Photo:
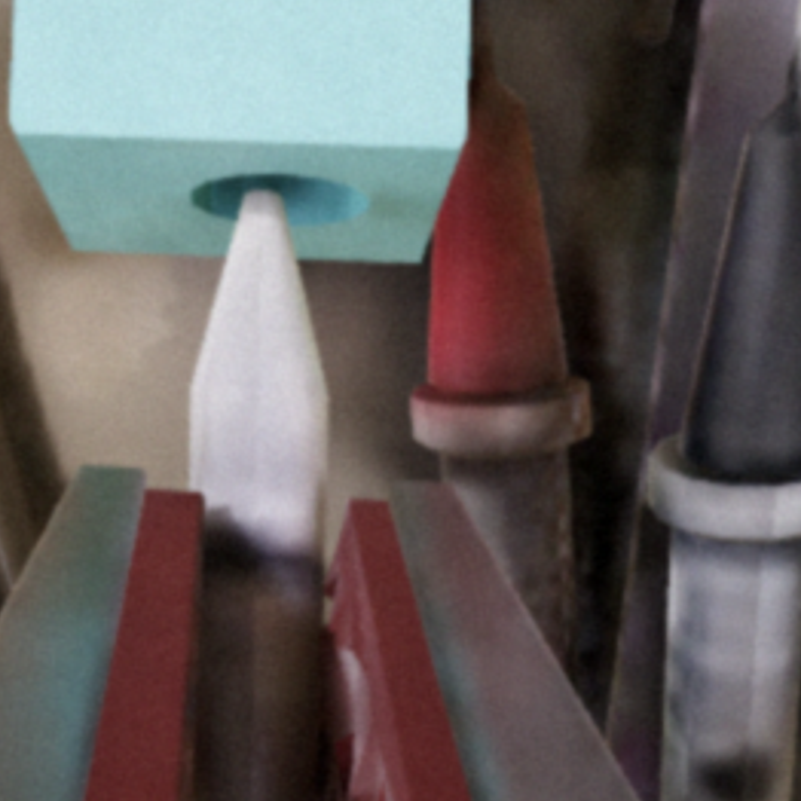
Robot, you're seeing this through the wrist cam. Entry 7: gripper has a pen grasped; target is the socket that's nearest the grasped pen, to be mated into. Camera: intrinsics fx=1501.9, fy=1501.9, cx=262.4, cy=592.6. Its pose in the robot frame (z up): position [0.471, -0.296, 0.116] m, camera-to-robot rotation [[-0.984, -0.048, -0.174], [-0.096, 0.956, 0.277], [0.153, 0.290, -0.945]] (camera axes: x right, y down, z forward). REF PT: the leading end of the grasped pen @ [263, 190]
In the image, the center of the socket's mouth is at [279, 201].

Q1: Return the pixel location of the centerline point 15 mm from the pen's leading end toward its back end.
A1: [257, 476]
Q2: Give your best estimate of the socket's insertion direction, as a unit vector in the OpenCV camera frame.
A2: [0.04, -1.00, 0.04]
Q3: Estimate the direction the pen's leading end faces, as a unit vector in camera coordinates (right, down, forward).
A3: [0.02, -1.00, -0.06]
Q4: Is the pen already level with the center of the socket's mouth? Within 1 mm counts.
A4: Yes
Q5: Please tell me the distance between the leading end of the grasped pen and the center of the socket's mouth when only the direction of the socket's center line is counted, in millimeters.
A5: 0.4
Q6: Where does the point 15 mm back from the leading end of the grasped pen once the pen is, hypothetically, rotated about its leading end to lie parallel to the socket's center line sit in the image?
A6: [252, 474]
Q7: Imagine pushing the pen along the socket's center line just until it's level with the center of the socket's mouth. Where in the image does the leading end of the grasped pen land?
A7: [263, 183]
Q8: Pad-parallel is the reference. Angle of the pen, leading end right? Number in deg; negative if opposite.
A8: -2
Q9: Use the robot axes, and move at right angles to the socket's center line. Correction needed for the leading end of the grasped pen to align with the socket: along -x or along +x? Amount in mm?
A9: 1.4 mm -x
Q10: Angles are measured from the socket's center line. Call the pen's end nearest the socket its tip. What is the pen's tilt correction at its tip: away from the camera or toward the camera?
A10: The tip needs 6° away from the camera.
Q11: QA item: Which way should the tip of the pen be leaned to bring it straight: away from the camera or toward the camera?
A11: The tip should be leaned 6° away from the camera.
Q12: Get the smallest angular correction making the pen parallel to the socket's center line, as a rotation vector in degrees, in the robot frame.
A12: [6, 1, -2]
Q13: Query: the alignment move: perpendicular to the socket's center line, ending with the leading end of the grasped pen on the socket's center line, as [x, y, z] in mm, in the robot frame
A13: [-1.4, 0.9, -2.6]
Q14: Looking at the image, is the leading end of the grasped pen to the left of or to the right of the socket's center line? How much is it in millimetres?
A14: 0.9 mm left
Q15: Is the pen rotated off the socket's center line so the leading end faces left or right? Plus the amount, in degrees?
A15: 1 degree left
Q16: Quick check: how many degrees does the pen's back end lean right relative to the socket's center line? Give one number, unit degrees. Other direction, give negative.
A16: +1
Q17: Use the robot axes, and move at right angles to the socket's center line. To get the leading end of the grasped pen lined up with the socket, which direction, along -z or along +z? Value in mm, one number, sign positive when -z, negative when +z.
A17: +2.6
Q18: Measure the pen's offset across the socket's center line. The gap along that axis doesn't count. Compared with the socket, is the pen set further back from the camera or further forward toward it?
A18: Further forward
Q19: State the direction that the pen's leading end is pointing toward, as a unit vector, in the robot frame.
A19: [0.04, -0.97, -0.23]
